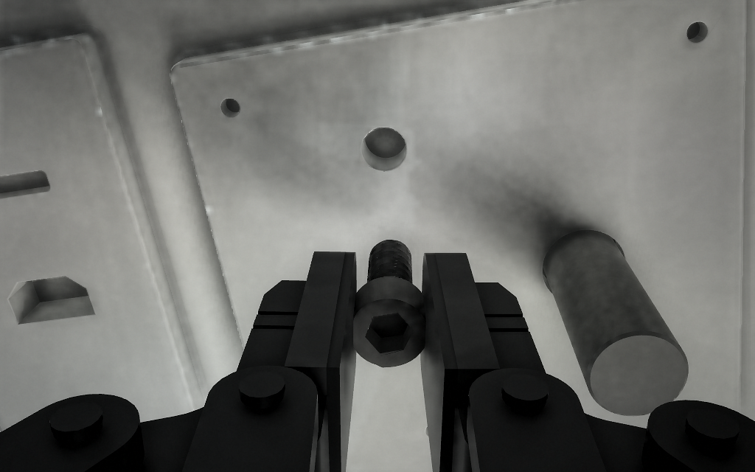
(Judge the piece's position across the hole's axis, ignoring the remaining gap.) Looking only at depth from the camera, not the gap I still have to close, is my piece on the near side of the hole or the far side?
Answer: It's on the far side.

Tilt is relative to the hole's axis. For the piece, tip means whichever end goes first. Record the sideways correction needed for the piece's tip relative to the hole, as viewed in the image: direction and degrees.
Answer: Right, 2°

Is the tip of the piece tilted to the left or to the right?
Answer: The tip is tilted to the left.

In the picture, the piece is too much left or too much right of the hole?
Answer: Too much right

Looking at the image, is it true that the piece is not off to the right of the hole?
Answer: No
